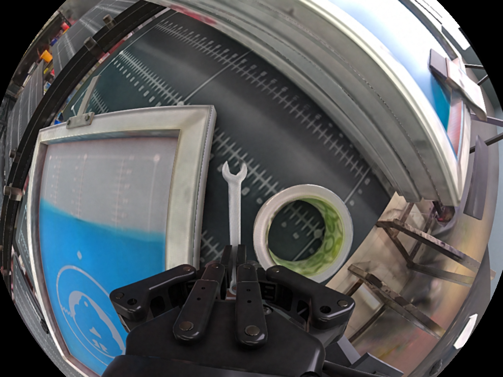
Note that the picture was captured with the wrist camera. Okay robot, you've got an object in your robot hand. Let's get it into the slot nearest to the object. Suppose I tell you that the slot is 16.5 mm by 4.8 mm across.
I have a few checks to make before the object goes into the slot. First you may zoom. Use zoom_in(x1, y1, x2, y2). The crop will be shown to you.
zoom_in(180, 230, 280, 330)
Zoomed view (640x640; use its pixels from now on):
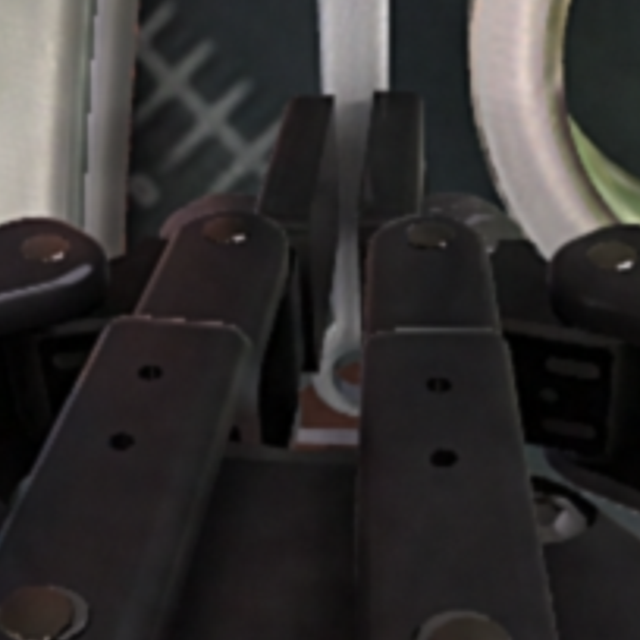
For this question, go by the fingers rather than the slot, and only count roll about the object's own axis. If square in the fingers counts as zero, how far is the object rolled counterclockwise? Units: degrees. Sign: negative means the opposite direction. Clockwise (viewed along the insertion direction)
2
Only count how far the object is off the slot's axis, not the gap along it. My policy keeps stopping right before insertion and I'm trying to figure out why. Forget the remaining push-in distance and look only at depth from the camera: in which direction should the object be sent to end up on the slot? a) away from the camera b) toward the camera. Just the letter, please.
a
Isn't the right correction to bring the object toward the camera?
No
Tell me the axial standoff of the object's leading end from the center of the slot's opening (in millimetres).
11
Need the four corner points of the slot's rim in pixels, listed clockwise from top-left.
(292, 428), (389, 431), (388, 444), (288, 441)
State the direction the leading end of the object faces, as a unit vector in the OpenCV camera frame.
[0.00, 1.00, 0.07]
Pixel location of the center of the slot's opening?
(339, 436)
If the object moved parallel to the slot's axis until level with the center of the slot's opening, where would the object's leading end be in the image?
(366, 466)
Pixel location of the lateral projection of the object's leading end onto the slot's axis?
(336, 381)
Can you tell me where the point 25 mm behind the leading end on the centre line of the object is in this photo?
(359, 277)
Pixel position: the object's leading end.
(364, 409)
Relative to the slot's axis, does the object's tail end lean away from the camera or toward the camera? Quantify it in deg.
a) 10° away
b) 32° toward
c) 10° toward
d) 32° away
c
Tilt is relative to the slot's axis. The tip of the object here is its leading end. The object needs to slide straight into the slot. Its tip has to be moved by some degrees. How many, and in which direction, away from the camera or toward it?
10 degrees, toward the camera.
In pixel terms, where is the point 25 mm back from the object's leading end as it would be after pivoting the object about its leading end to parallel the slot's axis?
(359, 264)
